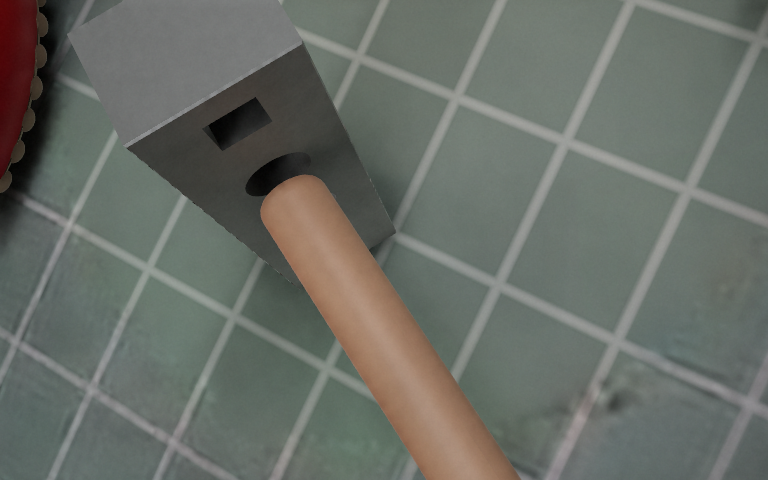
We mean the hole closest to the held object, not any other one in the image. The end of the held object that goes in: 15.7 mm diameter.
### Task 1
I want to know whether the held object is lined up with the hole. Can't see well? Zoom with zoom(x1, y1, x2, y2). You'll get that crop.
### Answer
zoom(170, 80, 480, 390)
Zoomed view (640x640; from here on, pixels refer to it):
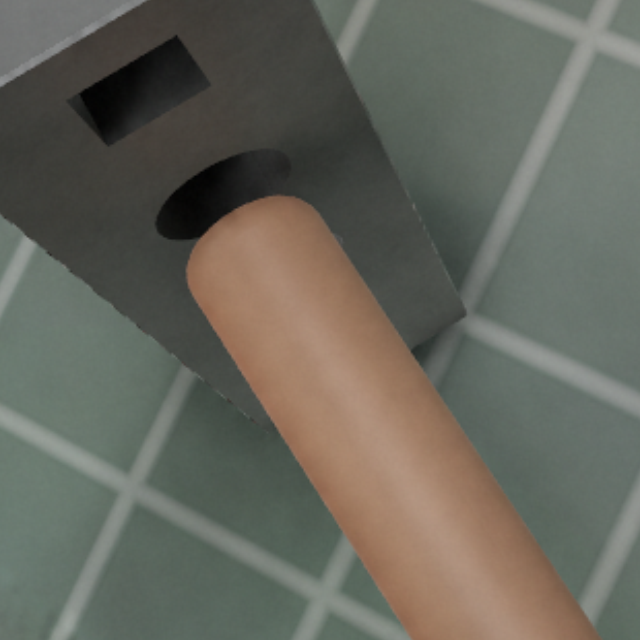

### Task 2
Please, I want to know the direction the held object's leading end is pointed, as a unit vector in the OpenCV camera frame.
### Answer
[-0.54, -0.80, 0.27]

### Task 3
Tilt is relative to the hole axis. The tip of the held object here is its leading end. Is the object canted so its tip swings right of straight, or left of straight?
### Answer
Left

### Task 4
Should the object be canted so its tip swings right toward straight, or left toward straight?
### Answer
Right

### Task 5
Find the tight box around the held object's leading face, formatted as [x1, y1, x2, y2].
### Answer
[179, 185, 296, 268]

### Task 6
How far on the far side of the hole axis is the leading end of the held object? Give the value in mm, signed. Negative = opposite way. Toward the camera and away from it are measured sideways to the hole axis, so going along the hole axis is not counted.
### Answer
-4.1

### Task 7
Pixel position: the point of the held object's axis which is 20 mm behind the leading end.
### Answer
(337, 380)

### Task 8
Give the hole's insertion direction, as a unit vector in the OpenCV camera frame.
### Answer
[-0.49, -0.82, 0.29]

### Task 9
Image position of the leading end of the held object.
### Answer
(238, 227)

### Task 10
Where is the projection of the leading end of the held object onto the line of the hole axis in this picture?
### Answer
(248, 239)

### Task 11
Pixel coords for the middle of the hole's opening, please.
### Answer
(224, 195)

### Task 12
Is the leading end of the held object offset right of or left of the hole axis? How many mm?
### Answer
0.3 mm left

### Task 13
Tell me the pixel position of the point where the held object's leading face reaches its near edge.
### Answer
(225, 204)

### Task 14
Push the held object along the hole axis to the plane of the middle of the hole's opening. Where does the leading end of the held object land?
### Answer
(213, 183)

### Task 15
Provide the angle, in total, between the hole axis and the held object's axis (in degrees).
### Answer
3
